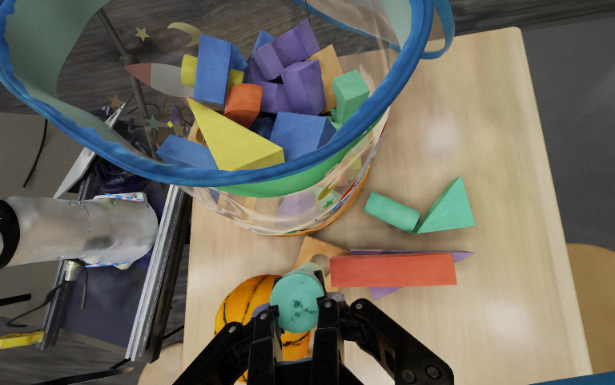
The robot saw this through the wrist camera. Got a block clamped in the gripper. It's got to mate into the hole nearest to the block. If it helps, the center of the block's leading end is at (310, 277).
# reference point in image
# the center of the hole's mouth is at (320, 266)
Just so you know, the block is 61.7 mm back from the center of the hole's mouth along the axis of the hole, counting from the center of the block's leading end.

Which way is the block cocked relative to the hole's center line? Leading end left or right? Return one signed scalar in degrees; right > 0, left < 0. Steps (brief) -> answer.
Leading end at (310, 277)
50 mm back along its center line: (308, 281)
If it were straight, that would be at (302, 285)
The difference has a component of 5.6 px right
At about 0.88 px/mm, that's 5.6 / 0.88 = 6.4 mm
Its back end leans asin(6.4 / 50) = 7° that way, so its leading end points left
So: -7

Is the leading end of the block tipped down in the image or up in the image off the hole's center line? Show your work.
Leading end at (310, 277)
50 mm back along its center line: (308, 281)
If it were straight, that would be at (302, 285)
The difference has a component of 3.9 px up in the image
At about 0.95 px/mm, that's 3.9 / 0.95 = 4.1 mm
Its back end leans asin(4.1 / 50) = 5° that way, so its leading end points down in the image
So: down

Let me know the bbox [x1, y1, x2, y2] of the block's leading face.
[296, 262, 325, 292]

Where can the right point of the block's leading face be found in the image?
(325, 277)

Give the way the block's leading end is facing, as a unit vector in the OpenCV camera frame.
[0.08, 0.25, 0.96]

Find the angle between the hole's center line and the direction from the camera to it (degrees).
12°

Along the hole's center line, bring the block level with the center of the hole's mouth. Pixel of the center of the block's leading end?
(318, 269)
